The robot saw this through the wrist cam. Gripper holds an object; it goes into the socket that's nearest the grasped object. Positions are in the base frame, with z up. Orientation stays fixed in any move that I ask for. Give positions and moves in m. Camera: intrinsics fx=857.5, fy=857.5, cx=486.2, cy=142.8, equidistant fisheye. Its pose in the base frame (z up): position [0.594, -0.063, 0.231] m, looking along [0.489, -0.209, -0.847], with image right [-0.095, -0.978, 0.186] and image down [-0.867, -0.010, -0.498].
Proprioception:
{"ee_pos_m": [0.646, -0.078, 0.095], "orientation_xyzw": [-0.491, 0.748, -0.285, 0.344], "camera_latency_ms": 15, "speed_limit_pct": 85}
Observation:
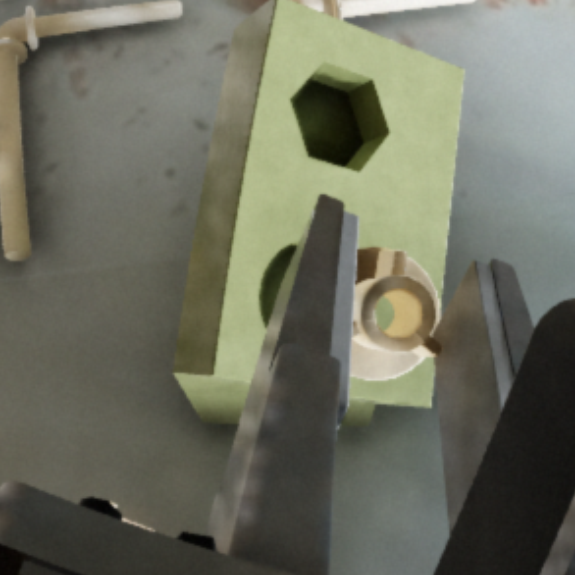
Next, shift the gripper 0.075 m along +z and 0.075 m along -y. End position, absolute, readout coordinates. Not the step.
[0.646, -0.153, 0.170]
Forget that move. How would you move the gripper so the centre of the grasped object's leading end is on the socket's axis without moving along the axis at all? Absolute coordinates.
[0.649, -0.078, 0.096]
